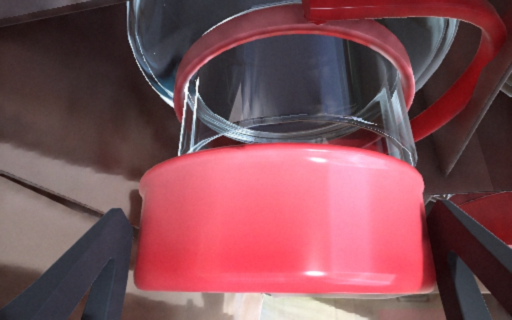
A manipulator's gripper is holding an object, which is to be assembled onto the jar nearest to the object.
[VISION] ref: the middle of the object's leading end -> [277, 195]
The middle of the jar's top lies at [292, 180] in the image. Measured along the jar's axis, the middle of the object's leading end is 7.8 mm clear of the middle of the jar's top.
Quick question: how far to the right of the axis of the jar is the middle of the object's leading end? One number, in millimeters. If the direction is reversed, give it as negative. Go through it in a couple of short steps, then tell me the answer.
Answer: Leading end at [277, 195], jar at [292, 180]
Gap along the axis ≈ 7.8 mm
Pushed straight on, it lands at [277, 178]
Its miss has a component of 15.7 px to the left
Scale that way ≈ 2.33 px/mm
Offset = 15.7 / 2.33 = 6.7 mm
Answer: -6.7

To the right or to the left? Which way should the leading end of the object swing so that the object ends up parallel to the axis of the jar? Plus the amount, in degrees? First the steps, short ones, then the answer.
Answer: Leading end at [277, 195]
30 mm back along its center line: [278, 271]
If it were straight, that would be at [279, 271]
The difference has a component of 0.5 px to the left
At about 2.63 px/mm, that's 0.5 / 2.63 = 0.2 mm
Its rear end leans asin(0.2 / 30) = 0° that way
Answer: 0 degrees

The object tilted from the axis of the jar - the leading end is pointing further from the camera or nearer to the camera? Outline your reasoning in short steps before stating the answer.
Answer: If it were straight, the object would be seen about 71° from end-on
It's seen about 75° from end-on
Its rear end leans 75 - 71 = 4° further from the camera, so its leading end points nearer to the camera
Answer: Nearer

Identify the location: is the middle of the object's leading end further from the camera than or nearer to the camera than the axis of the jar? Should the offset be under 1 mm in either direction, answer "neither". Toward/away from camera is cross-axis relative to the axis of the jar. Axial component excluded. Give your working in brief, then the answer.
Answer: Leading end at [277, 195], jar at [292, 180]
Gap along the axis ≈ 7.8 mm
Pushed straight on, it lands at [277, 178]
Its miss has a component of 1.9 px nearer to the camera
Scale that way ≈ 0.88 px/mm
Offset = 1.9 / 0.88 = 2.2 mm
Answer: Nearer
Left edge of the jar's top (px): [181, 183]
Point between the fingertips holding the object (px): [276, 214]
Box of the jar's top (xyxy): [178, 118, 417, 212]
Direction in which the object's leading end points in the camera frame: [0.01, -0.93, 0.36]
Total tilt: 4 degrees
